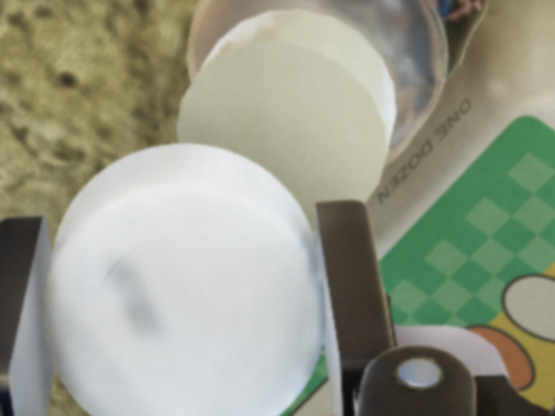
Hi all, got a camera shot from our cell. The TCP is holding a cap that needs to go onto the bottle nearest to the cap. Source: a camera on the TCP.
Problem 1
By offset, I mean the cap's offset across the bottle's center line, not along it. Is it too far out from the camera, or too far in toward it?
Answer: Too far out from the camera, 14.6 mm.
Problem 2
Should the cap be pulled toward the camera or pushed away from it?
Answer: pulled
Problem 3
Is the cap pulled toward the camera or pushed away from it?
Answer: pushed
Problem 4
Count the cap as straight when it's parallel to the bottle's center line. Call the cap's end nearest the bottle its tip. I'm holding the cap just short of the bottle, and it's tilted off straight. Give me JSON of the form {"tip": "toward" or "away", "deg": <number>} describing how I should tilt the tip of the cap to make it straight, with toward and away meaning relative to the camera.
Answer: {"tip": "toward", "deg": 16.7}
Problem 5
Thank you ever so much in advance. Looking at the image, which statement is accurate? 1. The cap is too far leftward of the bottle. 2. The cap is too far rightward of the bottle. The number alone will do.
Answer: 1
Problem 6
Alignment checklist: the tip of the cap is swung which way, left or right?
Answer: left
